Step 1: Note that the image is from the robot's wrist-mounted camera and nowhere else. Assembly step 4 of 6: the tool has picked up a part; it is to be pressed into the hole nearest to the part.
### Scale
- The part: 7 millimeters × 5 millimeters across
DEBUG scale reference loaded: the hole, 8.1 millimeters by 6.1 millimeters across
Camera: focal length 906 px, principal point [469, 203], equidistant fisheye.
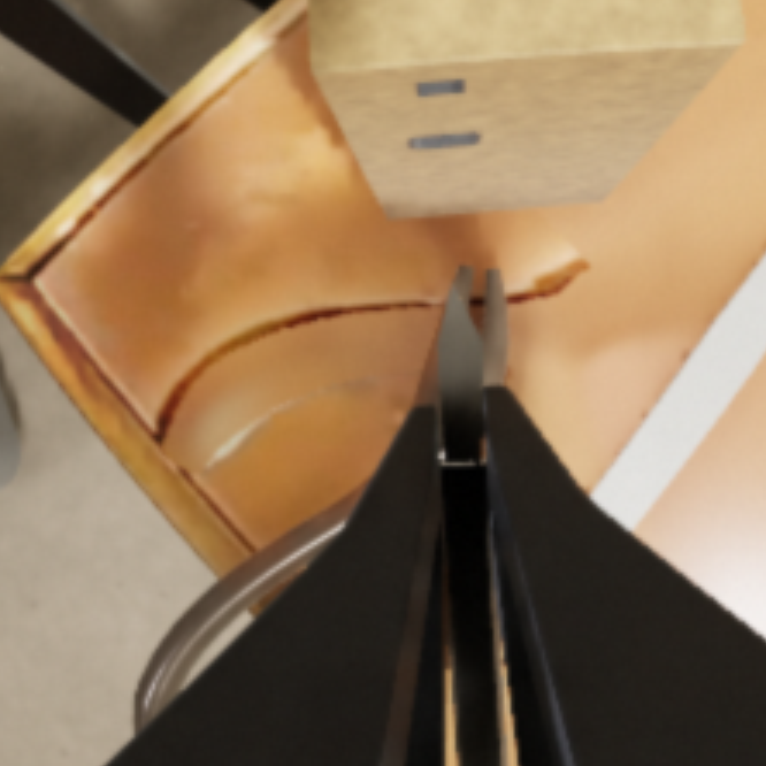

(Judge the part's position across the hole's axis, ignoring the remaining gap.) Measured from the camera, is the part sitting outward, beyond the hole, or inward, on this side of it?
Outward

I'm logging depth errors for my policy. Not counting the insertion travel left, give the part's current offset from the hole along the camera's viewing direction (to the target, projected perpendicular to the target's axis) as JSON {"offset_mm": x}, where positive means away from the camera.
{"offset_mm": 6.1}

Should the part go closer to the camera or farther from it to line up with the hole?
Closer
